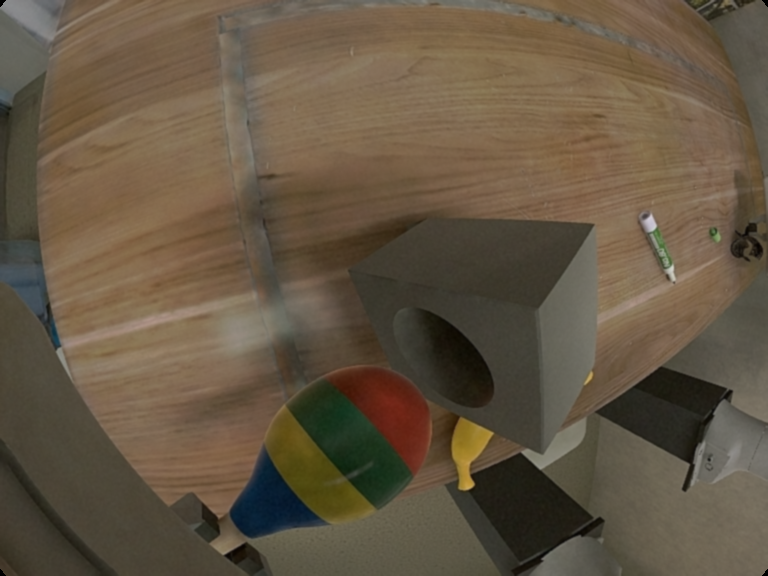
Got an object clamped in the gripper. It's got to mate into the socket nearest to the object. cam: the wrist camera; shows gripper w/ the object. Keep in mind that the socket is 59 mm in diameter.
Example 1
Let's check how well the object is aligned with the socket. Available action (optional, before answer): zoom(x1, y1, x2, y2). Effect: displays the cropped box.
zoom(160, 116, 620, 576)
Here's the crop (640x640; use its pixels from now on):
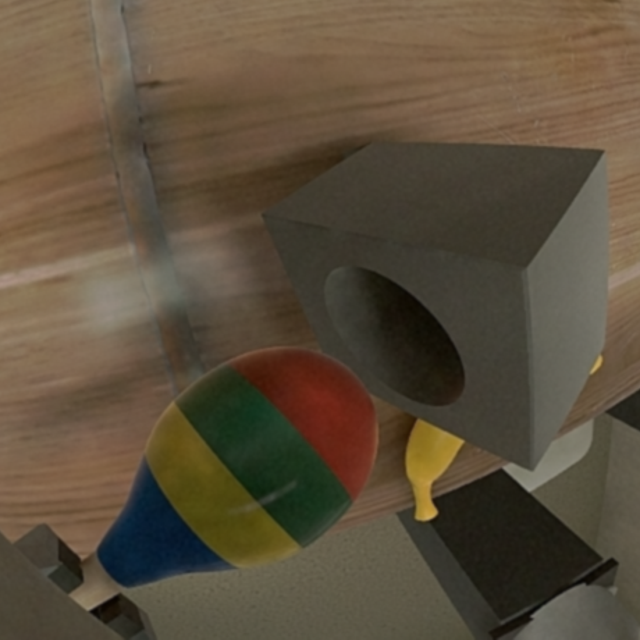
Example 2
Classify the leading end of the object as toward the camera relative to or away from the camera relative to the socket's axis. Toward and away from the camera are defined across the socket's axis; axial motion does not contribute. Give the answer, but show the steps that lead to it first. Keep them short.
Leading end at (353, 376), socket at (389, 341)
Gap along the axis ≈ 18.9 mm
Pushed straight in, it lands at (392, 337)
Its miss has a component of 5.3 px toward the camera
Scale that way ≈ 1.44 px/mm
Offset = 5.3 / 1.44 = 3.7 mm
Answer: toward
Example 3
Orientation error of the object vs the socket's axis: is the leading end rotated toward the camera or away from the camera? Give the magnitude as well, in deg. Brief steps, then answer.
If it were straight, the object would be seen about 69° from end-on
It's seen about 74° from end-on
Its tail end leans 74 - 69 = 5° away from the camera, so its leading end points toward the camera
Answer: toward, 5°
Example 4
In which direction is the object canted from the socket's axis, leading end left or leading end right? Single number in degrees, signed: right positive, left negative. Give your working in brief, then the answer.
Leading end at (353, 376)
50 mm back along its center line: (224, 486)
If it were straight, that would be at (226, 489)
The difference has a component of 3.5 px left
At about 3.6 px/mm, that's 3.5 / 3.6 = 1.0 mm
Its tail end leans asin(1.0 / 50) = 1° that way, so its leading end points right
Answer: +1
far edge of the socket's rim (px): (364, 365)
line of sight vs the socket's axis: 63°
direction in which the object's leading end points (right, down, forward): [0.73, -0.55, 0.40]
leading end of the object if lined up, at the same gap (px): (350, 379)
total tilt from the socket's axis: 5°
